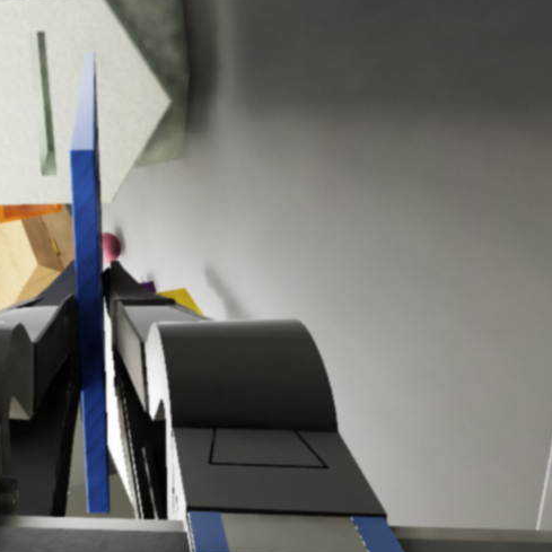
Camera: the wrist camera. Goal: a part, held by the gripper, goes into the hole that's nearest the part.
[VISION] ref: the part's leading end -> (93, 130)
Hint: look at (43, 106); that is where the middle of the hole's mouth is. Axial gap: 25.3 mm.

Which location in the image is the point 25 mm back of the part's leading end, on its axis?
(93, 142)
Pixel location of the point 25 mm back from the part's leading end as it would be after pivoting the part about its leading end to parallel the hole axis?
(91, 149)
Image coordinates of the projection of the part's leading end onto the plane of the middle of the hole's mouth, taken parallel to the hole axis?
(95, 113)
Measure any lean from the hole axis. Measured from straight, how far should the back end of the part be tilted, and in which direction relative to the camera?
9°, away from the camera
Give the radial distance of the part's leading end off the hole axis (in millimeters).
30
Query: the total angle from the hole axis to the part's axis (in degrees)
9
